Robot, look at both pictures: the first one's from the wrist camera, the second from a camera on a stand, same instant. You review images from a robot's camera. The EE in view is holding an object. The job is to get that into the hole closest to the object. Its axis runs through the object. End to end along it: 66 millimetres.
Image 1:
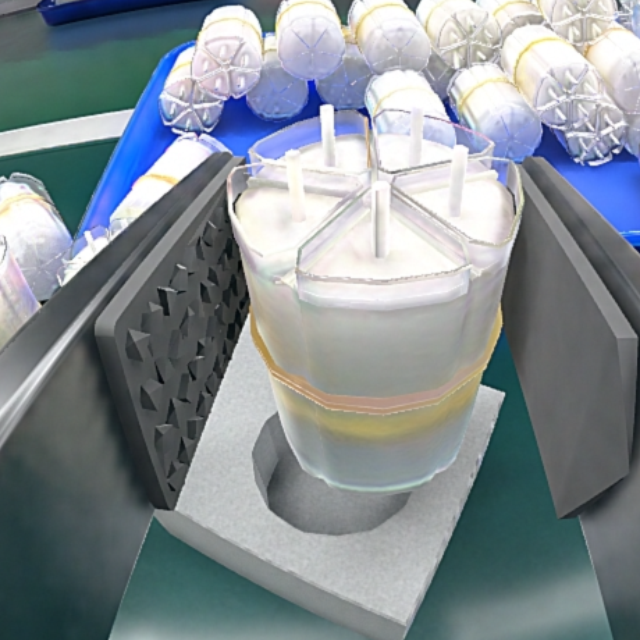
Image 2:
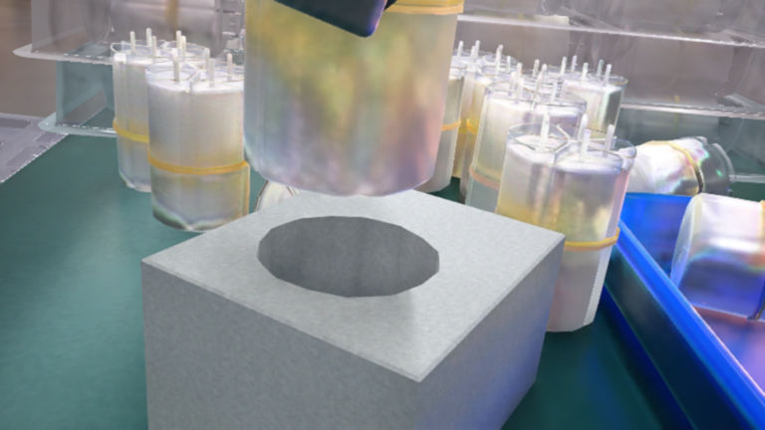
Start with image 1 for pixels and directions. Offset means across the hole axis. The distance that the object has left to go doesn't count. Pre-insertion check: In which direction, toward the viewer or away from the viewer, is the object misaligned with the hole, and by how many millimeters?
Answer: Toward the viewer, 2.9 mm
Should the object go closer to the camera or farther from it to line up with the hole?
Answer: Farther
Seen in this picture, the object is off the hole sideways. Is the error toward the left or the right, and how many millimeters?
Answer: Toward the right, 9.4 mm
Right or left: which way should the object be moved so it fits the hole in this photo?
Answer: left
